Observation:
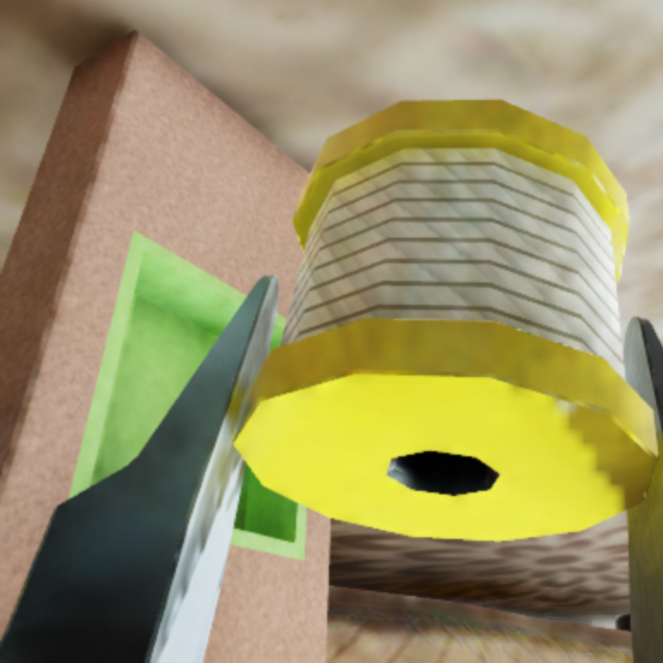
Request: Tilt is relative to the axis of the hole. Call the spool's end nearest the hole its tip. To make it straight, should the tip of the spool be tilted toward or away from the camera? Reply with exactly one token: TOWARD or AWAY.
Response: TOWARD
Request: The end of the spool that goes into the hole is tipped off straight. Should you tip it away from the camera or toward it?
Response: toward
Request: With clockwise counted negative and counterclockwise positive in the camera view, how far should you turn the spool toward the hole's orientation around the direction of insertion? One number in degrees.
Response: +8°
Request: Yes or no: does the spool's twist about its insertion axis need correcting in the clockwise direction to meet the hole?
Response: No
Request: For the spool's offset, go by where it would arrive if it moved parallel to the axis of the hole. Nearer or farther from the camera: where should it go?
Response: farther
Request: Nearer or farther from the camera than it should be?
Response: nearer
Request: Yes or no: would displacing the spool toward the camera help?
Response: No
